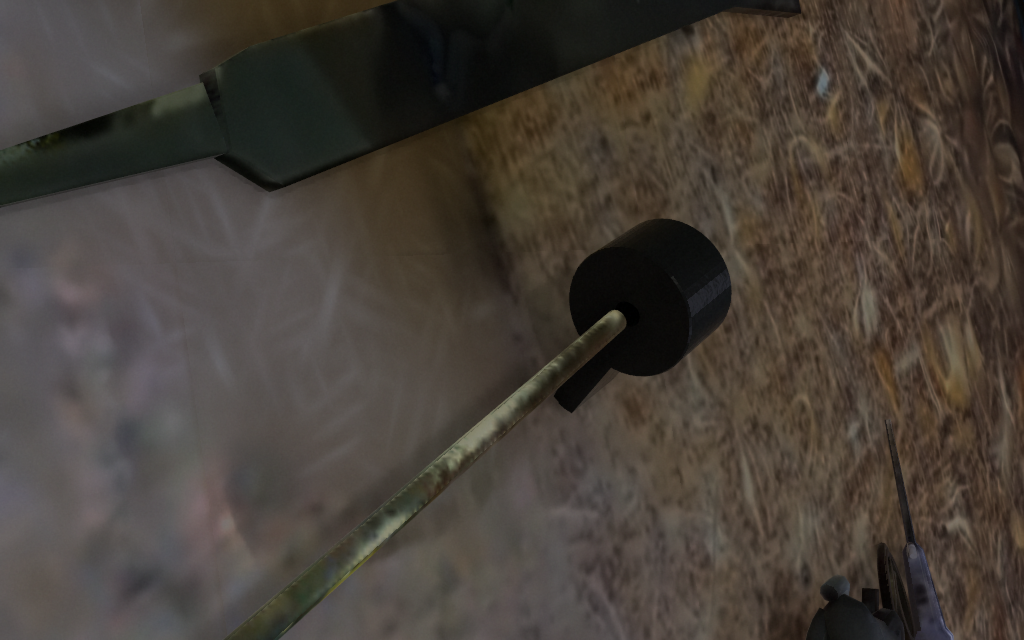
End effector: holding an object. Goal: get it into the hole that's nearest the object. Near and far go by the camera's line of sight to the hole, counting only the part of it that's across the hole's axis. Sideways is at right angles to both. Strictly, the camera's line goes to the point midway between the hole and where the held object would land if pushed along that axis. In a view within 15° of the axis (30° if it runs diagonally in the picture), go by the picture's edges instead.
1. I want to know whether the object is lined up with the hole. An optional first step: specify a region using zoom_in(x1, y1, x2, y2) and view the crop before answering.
zoom_in(510, 240, 670, 400)
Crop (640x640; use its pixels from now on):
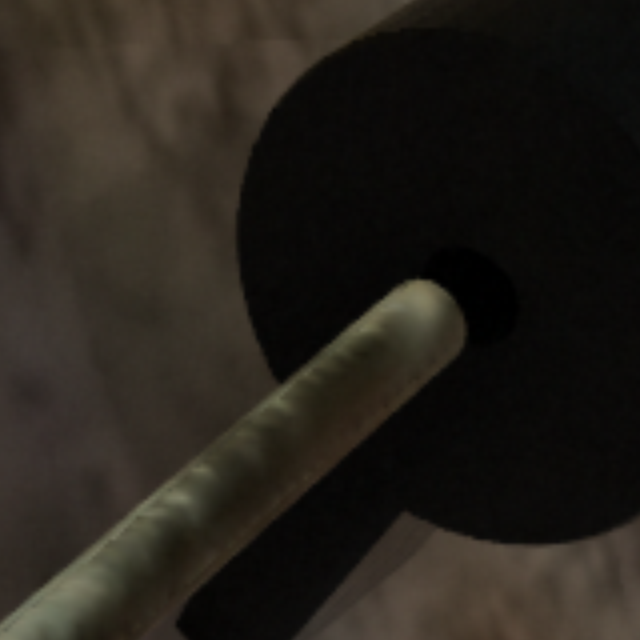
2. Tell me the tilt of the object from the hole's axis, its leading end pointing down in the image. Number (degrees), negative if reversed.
0
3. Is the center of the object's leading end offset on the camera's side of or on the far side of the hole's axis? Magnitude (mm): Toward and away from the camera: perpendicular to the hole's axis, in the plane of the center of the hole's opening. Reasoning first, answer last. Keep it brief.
Leading end at (428, 321), hole at (469, 295)
Gap along the axis ≈ 6.1 mm
Pushed straight in, it lands at (486, 277)
Its miss has a component of 24.9 px towards the camera
Scale that way ≈ 15.27 px/mm
Offset = 24.9 / 15.27 = 1.6 mm
Answer: camera's side, 1.6 mm
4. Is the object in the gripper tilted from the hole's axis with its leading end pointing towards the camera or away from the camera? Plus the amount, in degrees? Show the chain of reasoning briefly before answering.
If it were straight, the object would be seen about 38° from end-on
It's seen about 42° from end-on
Its tail end leans 42 - 38 = 4° away from the camera, so its leading end points towards the camera
Answer: towards, 4 degrees
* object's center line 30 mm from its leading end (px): (83, 582)
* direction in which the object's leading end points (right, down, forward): [0.60, -0.40, 0.69]
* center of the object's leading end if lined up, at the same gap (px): (411, 339)
